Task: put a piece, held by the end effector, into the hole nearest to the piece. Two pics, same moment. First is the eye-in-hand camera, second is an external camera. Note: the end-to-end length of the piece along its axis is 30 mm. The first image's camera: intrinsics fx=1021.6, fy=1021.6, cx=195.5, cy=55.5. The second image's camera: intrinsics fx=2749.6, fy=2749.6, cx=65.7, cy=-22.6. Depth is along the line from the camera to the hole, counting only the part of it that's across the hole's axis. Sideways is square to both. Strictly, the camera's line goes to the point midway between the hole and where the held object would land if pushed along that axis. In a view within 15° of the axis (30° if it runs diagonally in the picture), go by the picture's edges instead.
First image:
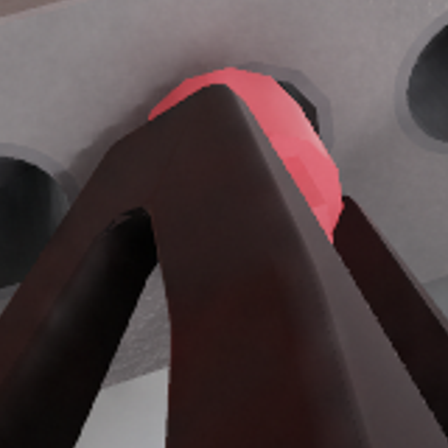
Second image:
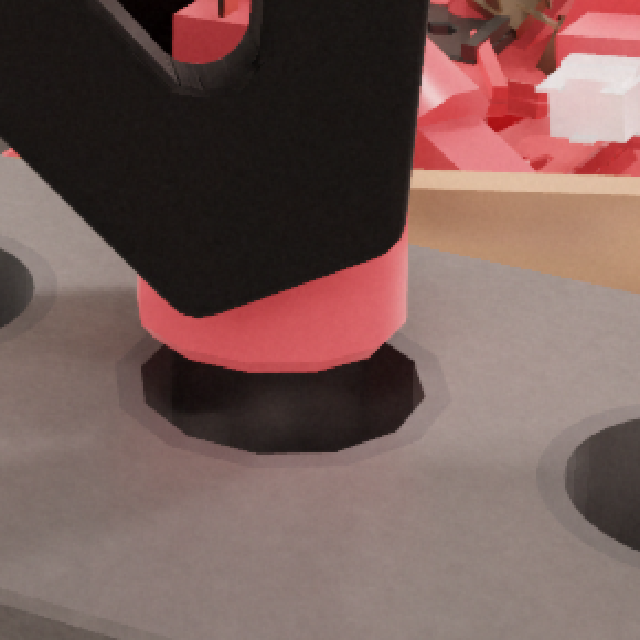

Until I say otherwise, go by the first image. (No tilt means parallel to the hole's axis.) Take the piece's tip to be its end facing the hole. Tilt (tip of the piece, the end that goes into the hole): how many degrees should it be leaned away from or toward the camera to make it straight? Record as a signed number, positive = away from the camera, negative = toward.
-5°

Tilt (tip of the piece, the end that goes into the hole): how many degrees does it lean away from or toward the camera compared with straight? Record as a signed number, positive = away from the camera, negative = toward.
5°

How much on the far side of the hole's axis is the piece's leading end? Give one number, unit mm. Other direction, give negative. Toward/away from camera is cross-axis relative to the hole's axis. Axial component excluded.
-4.0

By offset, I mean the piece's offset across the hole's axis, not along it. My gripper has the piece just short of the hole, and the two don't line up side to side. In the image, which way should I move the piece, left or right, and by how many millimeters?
Right, 1.5 mm

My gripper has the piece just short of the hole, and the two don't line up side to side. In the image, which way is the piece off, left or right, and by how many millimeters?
Left, 1.5 mm

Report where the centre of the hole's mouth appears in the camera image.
(241, 149)

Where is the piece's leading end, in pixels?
(220, 139)

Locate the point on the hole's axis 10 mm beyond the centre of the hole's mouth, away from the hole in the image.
(271, 205)

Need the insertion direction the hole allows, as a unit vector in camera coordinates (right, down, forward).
[-0.26, -0.48, 0.84]

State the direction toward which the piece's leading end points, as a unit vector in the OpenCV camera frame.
[-0.21, -0.43, 0.88]

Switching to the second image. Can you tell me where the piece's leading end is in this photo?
(269, 322)

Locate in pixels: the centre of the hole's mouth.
(281, 381)

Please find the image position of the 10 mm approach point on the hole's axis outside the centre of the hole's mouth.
(284, 240)

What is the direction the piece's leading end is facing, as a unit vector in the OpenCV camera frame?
[0.00, 0.96, 0.28]

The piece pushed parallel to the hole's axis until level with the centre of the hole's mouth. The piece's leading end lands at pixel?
(269, 349)

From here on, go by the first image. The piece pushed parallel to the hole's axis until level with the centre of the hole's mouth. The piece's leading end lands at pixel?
(215, 129)

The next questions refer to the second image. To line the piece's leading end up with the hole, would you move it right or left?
Right

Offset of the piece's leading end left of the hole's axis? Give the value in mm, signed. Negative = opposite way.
0.8
